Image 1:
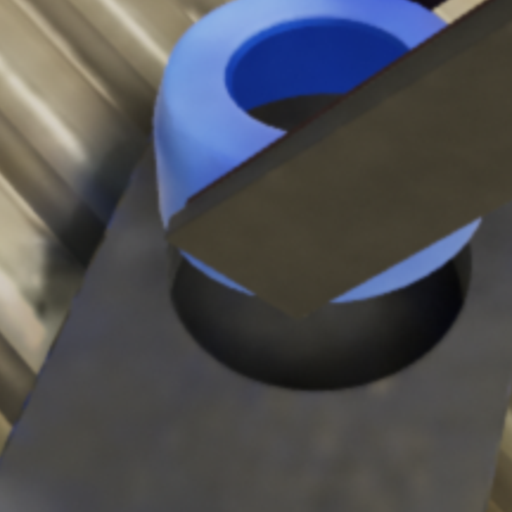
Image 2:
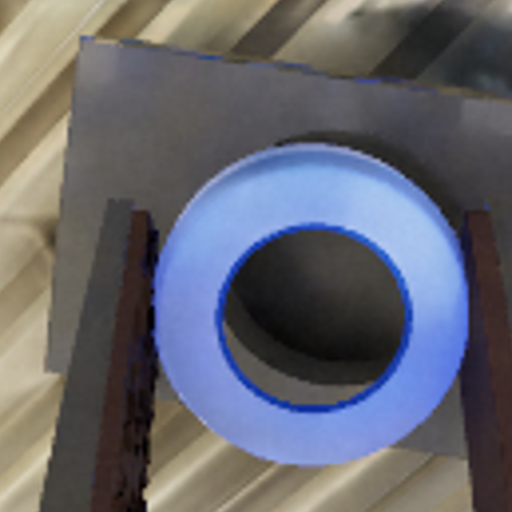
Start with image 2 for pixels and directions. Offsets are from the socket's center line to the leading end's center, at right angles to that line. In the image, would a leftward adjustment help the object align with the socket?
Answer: No
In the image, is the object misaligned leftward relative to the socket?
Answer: Yes
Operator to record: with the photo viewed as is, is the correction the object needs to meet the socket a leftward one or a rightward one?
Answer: Rightward
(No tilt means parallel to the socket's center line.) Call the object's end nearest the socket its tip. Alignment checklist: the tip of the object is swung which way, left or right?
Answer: left
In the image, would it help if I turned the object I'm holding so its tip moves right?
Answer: Yes
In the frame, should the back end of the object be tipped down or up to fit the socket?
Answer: down
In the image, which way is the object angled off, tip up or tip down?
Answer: Tip down
